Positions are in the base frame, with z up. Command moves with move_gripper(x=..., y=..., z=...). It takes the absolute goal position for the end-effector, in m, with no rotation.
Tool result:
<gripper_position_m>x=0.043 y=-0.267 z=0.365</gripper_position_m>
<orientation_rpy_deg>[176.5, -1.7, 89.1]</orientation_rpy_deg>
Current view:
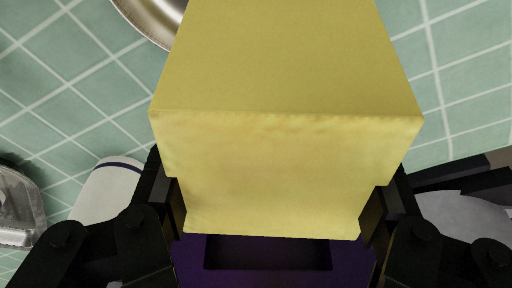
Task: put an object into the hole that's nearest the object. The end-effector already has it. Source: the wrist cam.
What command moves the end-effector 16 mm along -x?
move_gripper(x=0.027, y=-0.267, z=0.365)
